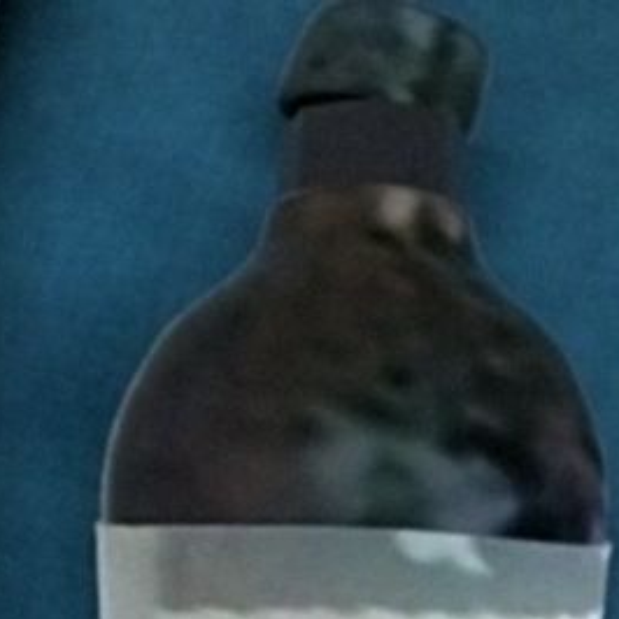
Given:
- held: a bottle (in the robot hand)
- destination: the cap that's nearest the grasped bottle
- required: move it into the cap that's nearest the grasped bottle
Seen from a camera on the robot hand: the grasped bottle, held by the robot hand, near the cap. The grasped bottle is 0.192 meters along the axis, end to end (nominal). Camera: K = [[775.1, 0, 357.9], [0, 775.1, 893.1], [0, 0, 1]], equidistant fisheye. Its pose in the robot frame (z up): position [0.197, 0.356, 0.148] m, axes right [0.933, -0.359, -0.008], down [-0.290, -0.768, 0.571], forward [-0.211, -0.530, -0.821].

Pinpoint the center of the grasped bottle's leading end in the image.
(374, 132)
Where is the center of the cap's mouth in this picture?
(369, 126)
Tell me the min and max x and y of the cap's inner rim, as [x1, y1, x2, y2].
[285, 91, 453, 158]
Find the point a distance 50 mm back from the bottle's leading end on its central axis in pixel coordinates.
(357, 487)
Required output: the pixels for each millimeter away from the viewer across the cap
2.2
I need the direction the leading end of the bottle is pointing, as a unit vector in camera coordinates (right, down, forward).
[0.04, -0.84, -0.53]
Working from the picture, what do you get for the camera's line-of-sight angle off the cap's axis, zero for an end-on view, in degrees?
69 degrees
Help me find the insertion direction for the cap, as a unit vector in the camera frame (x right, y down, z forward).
[0.27, -0.79, -0.55]
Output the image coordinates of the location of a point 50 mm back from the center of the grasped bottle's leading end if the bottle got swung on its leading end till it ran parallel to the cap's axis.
(267, 474)
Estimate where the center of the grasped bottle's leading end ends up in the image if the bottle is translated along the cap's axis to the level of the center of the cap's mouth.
(387, 97)
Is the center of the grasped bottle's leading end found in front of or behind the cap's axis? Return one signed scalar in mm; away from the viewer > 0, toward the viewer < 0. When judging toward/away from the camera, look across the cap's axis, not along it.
-13.7
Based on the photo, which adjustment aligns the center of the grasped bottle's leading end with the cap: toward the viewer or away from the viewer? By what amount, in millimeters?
Away, 13.7 mm
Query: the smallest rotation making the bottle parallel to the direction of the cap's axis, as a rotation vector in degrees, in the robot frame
[2, -2, -14]
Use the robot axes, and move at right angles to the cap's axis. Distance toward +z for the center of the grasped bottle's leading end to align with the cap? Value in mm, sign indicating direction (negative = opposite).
-13.6
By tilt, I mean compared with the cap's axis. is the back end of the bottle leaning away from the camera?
no
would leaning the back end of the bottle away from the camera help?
yes
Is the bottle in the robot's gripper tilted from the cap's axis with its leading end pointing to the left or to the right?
Left
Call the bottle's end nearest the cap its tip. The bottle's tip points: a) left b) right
a
